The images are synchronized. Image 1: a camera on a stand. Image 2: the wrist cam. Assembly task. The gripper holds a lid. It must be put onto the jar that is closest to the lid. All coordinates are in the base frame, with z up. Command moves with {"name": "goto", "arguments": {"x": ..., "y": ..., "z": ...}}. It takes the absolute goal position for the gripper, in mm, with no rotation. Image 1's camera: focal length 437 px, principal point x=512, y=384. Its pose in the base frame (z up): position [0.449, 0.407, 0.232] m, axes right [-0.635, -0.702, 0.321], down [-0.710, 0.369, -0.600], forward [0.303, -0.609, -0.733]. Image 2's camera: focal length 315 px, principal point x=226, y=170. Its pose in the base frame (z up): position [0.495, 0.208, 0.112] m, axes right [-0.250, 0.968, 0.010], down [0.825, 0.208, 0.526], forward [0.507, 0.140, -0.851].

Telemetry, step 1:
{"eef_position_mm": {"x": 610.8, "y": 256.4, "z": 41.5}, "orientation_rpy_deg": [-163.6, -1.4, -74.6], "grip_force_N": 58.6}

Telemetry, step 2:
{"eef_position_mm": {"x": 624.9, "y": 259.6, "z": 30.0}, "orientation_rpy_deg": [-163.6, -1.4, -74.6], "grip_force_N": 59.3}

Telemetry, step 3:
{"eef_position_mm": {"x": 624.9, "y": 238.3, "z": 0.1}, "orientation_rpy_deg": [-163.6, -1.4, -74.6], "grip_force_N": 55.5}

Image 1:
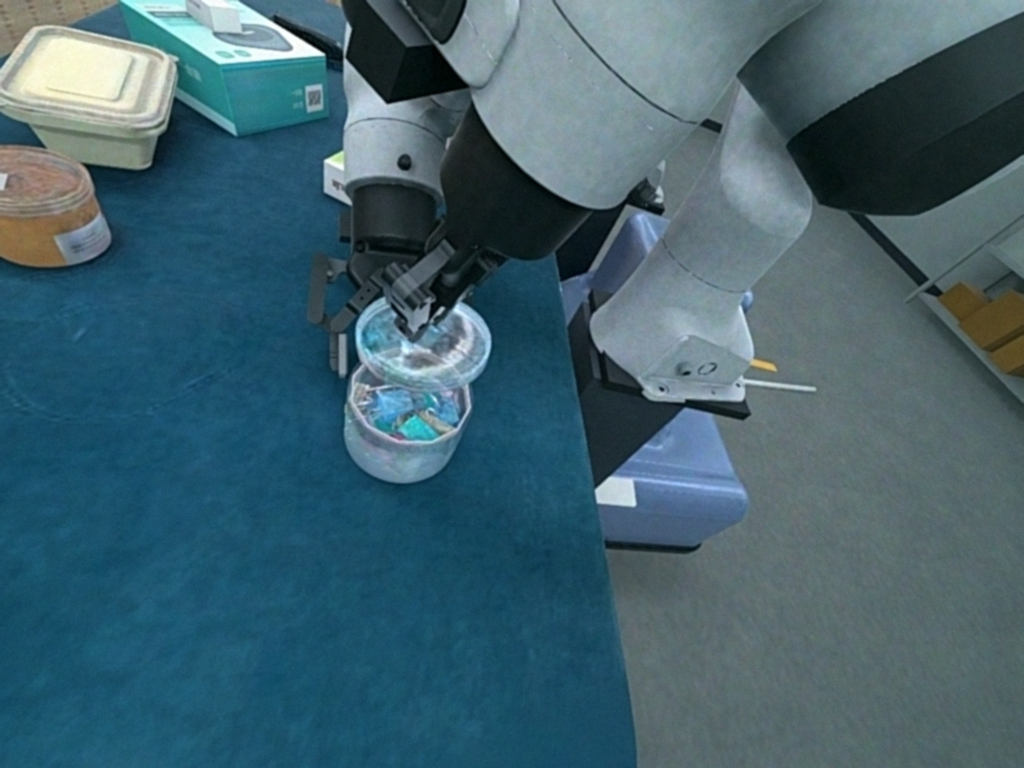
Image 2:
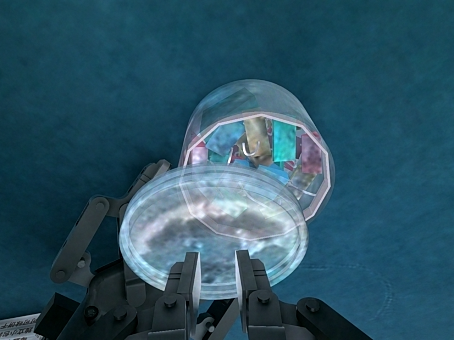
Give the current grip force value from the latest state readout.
55.5 N
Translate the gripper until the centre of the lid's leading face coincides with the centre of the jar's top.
{"name": "goto", "arguments": {"x": 604.1, "y": 258.3, "z": -25.8}}
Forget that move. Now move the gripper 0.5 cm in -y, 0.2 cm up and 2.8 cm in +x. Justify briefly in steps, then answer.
Now at {"x": 624.9, "y": 238.3, "z": 0.1}
Move by {"x": 28.0, "y": -5.0, "z": 2.0}
x: 624.9 + 28.0 = 652.9
y: 238.3 - 5.0 = 233.3
z: 0.1 + 2.0 = 2.1
Answer: {"name": "goto", "arguments": {"x": 652.9, "y": 233.3, "z": 2.1}}
